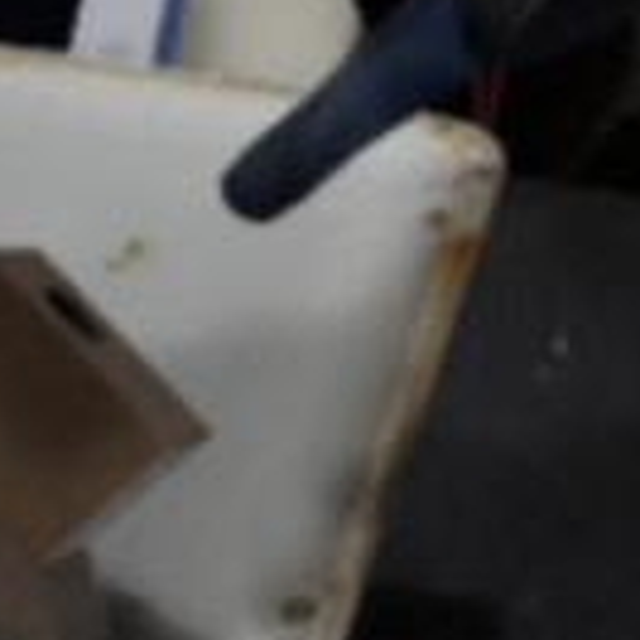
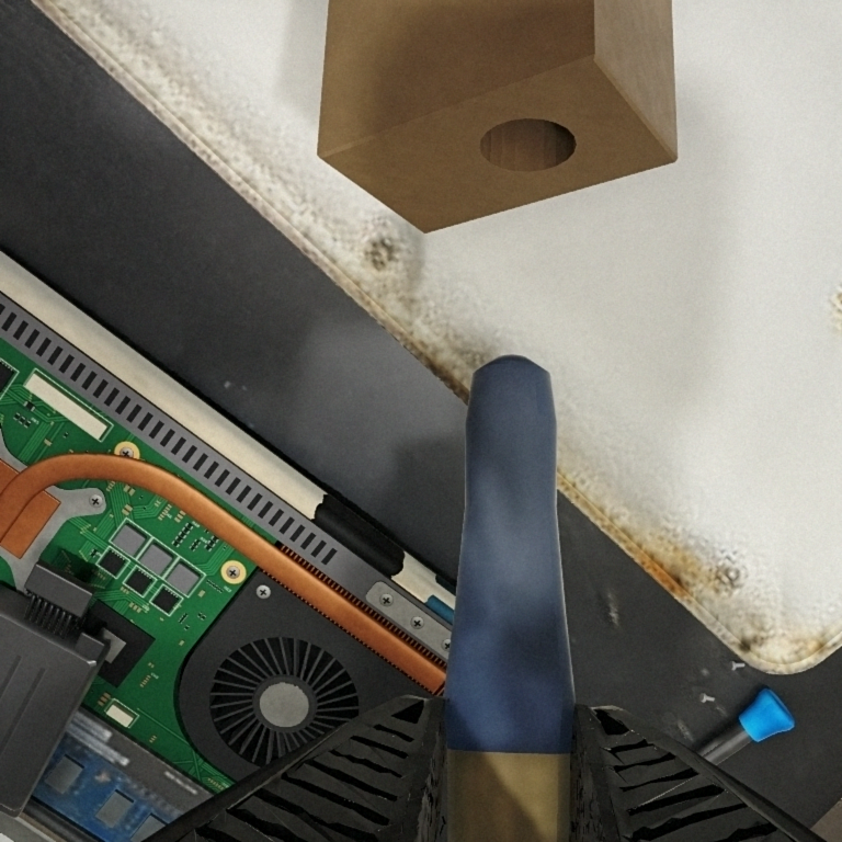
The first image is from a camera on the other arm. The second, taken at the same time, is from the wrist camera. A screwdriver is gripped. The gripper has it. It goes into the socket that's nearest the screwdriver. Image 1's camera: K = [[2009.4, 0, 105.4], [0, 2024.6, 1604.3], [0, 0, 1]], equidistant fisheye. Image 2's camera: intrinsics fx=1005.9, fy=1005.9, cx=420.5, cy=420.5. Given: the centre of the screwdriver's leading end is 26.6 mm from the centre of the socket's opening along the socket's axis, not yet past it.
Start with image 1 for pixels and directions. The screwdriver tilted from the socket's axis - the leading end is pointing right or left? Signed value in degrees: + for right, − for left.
0
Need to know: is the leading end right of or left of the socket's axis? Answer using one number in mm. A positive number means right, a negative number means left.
3.8
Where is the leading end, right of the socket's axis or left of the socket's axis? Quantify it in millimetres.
3.8 mm right
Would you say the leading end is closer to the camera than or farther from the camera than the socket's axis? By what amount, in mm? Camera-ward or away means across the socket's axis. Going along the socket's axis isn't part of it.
1.9 mm farther
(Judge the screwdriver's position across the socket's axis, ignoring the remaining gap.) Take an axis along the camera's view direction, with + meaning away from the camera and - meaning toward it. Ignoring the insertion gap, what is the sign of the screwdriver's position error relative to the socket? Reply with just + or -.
+
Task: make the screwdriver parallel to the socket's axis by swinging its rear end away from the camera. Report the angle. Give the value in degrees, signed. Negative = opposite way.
-1
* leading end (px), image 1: [233, 209]
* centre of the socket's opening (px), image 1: [75, 316]
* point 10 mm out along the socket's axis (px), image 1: [125, 269]
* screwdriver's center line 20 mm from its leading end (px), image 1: [341, 117]
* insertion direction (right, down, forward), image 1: [-0.70, 0.41, 0.59]
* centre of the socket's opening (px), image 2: [527, 146]
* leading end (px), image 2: [511, 360]
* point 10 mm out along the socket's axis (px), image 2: [526, 219]
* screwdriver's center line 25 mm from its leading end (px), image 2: [509, 570]
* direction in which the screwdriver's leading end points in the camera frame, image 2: [0.03, -0.96, 0.28]
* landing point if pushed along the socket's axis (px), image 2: [514, 163]
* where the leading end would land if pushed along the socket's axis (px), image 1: [96, 332]
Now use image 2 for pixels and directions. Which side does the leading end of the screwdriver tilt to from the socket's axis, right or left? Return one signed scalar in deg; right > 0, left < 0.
0
